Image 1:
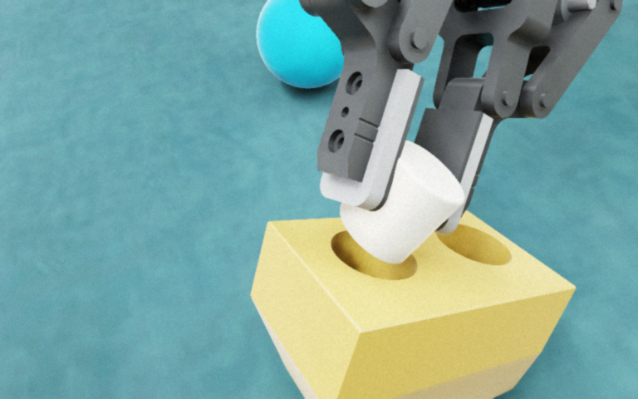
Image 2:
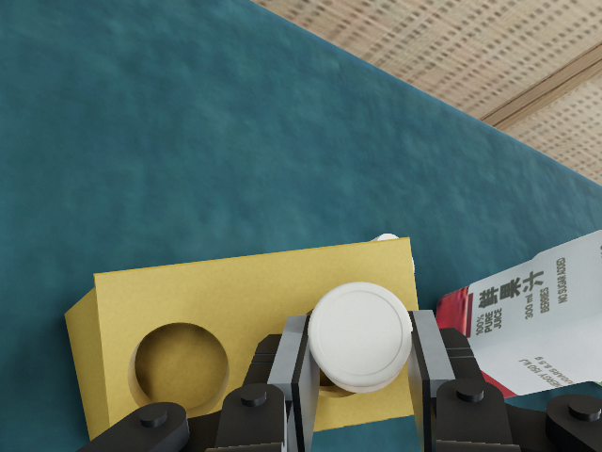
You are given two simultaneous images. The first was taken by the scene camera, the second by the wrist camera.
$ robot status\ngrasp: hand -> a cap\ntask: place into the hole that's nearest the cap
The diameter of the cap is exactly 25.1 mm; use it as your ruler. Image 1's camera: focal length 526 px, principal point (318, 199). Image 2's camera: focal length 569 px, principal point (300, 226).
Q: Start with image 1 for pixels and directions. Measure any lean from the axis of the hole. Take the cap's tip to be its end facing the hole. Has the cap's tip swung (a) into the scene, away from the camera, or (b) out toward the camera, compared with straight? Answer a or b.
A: a

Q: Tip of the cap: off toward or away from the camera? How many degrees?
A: Away, 3.4°

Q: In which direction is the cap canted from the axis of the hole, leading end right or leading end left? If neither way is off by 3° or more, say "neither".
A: left

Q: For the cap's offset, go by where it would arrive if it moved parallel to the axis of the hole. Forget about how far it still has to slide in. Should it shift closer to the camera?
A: No

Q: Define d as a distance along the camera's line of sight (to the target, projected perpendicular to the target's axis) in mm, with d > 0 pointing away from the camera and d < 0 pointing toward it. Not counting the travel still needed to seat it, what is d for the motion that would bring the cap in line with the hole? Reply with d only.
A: 4

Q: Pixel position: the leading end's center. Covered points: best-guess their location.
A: (373, 230)

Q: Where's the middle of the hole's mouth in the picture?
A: (374, 253)

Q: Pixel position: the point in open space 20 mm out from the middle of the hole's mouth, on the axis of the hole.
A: (393, 197)

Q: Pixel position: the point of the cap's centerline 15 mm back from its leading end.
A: (405, 196)

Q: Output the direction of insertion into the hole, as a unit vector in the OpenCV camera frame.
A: [-0.24, 0.88, 0.41]

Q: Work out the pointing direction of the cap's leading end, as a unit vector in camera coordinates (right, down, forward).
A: [-0.56, 0.68, 0.47]

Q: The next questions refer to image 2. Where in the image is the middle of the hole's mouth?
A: (337, 349)

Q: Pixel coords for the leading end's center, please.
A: (361, 346)

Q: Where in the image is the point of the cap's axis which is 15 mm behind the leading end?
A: (360, 338)

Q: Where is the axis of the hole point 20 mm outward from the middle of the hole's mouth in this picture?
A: (354, 361)

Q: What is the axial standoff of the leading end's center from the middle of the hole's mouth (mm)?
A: 9

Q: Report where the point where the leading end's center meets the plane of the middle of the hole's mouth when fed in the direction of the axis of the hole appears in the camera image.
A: (352, 342)

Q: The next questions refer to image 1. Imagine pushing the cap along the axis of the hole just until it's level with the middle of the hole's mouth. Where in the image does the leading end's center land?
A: (364, 257)
